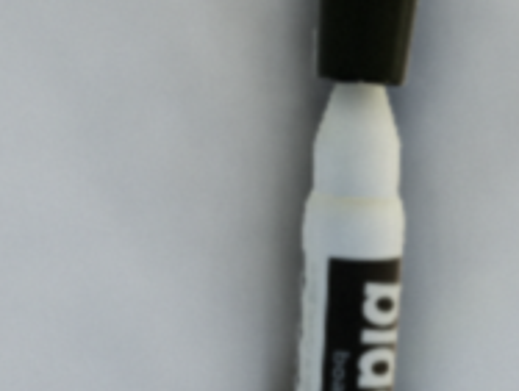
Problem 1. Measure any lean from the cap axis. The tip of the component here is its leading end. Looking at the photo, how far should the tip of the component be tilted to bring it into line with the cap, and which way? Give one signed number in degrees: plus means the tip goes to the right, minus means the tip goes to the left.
3°
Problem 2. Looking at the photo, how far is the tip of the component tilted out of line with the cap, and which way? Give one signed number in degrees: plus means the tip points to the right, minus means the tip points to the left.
-3°
